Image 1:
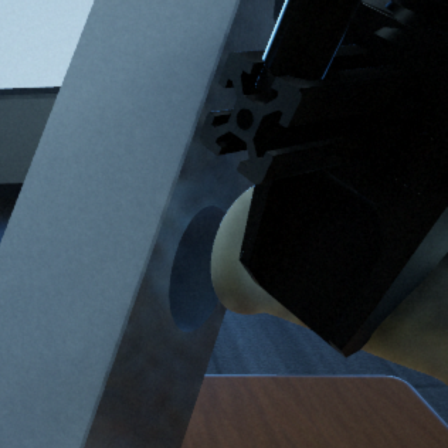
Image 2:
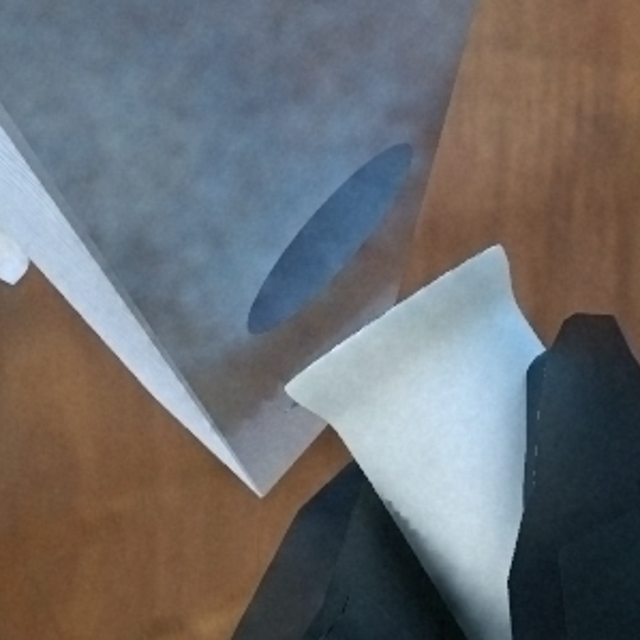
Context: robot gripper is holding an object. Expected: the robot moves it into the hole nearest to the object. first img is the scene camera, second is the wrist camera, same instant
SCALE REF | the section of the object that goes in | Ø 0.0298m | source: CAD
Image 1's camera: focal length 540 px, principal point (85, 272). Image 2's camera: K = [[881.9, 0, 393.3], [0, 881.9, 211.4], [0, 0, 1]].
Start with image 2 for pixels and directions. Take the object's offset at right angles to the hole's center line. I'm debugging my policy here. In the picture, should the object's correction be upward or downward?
Upward
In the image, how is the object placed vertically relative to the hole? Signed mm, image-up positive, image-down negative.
-2.3 mm
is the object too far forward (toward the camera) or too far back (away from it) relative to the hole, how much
too far forward, 7.3 mm
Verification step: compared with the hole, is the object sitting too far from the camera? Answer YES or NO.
NO
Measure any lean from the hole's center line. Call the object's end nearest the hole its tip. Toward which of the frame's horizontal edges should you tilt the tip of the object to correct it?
Toward the bottom edge
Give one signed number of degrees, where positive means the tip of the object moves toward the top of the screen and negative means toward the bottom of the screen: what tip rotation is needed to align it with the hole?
-16
